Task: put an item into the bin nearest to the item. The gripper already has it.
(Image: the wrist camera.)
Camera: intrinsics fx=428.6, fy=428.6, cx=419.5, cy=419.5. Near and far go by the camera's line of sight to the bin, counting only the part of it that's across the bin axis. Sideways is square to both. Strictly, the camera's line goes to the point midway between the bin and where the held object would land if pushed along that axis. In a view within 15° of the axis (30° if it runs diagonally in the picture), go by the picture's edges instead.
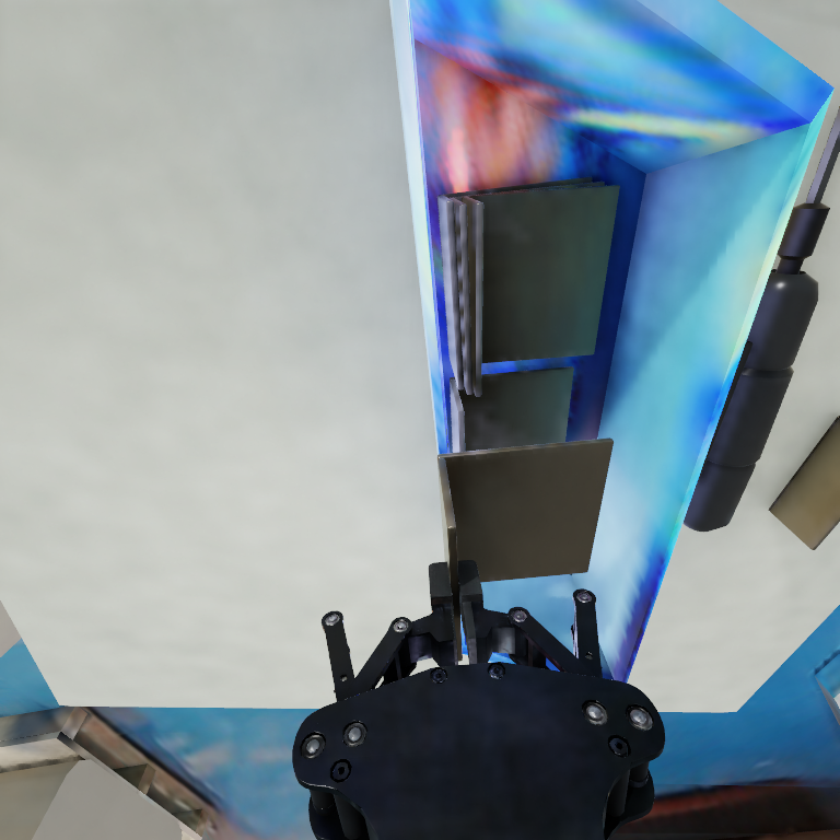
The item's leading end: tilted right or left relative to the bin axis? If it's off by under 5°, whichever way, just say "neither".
neither
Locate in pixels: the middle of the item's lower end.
x=519, y=517
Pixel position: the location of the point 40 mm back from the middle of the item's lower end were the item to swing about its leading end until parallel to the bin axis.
x=547, y=593
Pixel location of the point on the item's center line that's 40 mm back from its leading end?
x=546, y=595
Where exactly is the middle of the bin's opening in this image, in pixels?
x=579, y=474
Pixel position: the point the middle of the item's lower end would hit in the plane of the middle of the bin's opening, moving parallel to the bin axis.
x=518, y=512
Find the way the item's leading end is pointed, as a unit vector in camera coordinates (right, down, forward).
[-0.05, -0.53, 0.84]
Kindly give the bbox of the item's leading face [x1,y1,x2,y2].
[436, 436, 611, 581]
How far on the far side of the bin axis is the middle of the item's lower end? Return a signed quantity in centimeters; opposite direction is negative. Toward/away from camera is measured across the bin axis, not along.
0.7
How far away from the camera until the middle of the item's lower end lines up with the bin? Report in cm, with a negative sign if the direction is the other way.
-0.7
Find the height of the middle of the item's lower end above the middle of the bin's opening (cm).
0.3 cm
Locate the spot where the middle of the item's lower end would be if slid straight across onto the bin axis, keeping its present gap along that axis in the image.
x=582, y=478
